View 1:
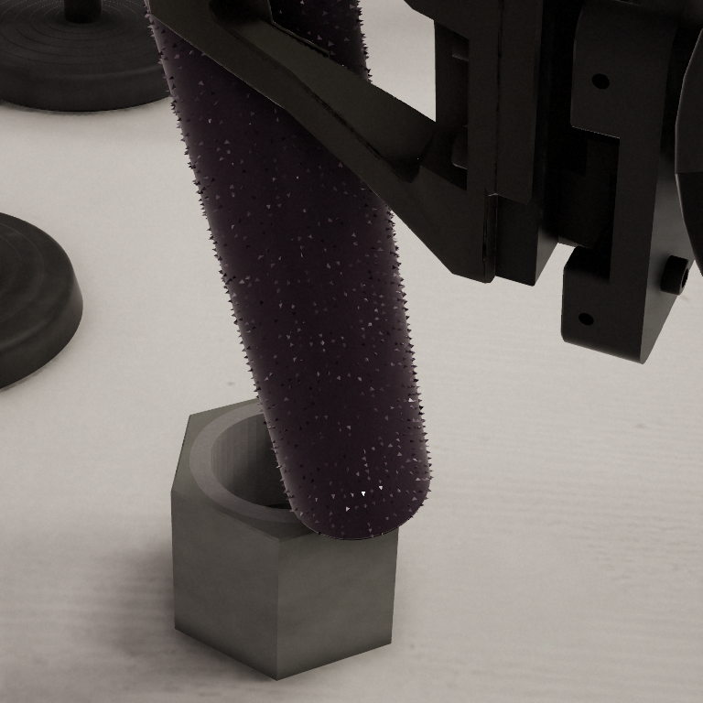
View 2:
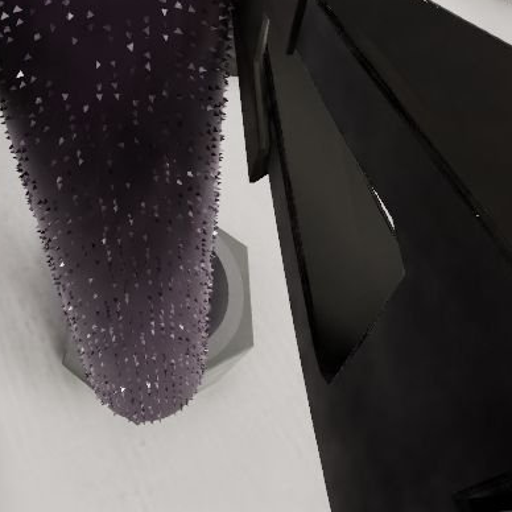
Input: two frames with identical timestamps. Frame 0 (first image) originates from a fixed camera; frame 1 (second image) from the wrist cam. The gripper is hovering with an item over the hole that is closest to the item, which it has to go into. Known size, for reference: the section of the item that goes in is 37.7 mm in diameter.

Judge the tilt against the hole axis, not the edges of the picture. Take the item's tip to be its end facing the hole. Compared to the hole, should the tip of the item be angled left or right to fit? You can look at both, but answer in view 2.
Left.
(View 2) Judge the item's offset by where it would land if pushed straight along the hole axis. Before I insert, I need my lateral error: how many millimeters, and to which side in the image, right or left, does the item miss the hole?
10.3 mm, left
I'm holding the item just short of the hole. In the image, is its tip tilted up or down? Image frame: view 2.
Down
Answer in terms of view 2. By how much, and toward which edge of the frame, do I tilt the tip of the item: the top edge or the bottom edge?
5° toward the top edge
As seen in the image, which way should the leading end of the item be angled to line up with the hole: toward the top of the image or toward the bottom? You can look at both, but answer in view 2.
top
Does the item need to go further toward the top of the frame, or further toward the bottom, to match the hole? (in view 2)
Further toward the top
